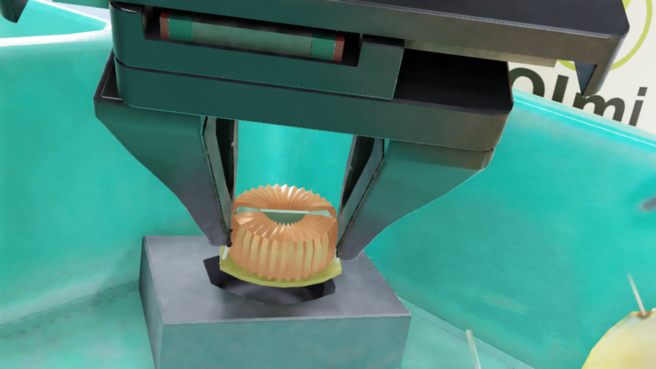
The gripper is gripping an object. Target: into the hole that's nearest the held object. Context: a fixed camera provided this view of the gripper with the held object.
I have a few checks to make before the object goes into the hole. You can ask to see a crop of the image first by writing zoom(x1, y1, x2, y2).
zoom(130, 119, 380, 369)
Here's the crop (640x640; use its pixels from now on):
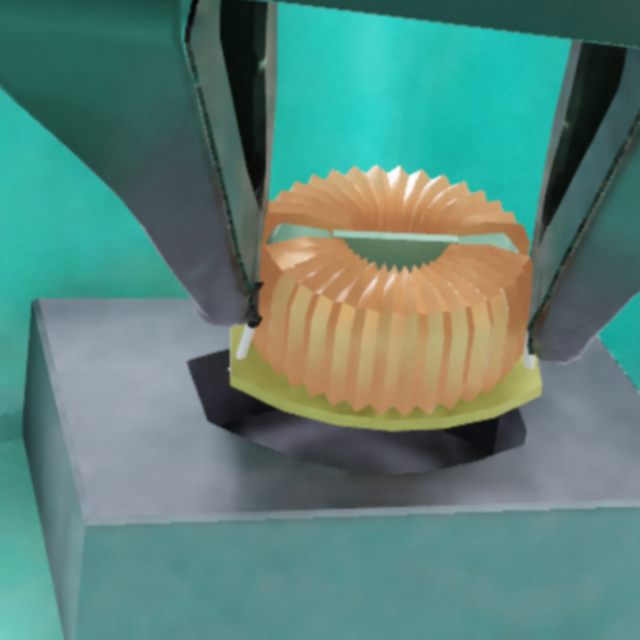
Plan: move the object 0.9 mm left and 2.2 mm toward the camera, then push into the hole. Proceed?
Not yet. Swing the object's tail end 9° away from the camera, pivoting on its lower end. Then make that move, and slide it straight in.
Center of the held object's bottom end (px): (378, 354)
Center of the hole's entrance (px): (363, 398)
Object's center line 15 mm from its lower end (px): (392, 237)
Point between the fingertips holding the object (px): (391, 299)
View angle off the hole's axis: 62°
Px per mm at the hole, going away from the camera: 4.4
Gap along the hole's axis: 4.4 mm
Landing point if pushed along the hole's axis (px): (373, 390)
